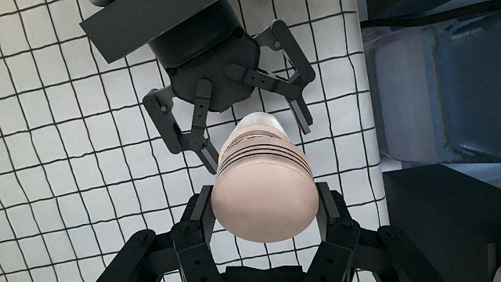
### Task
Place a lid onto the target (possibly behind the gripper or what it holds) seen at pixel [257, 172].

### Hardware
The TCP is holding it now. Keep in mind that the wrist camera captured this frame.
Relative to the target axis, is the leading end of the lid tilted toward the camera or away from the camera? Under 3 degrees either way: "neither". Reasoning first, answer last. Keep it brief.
If it were straight, the lid would be seen about 17° from end-on
It's seen about 37° from end-on
Its tail end leans 37 - 17 = 20° away from the camera, so its leading end points toward the camera
Answer: toward
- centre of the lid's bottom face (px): [264, 178]
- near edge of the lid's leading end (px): [265, 136]
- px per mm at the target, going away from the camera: 1.4
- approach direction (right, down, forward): [0.04, -0.17, 0.98]
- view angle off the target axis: 16 degrees

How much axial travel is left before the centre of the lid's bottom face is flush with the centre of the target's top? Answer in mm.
Can't tell exactly from this far: roughly 10 to 32 mm. A closer look would help.
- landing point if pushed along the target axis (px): [264, 172]
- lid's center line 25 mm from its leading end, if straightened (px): [264, 191]
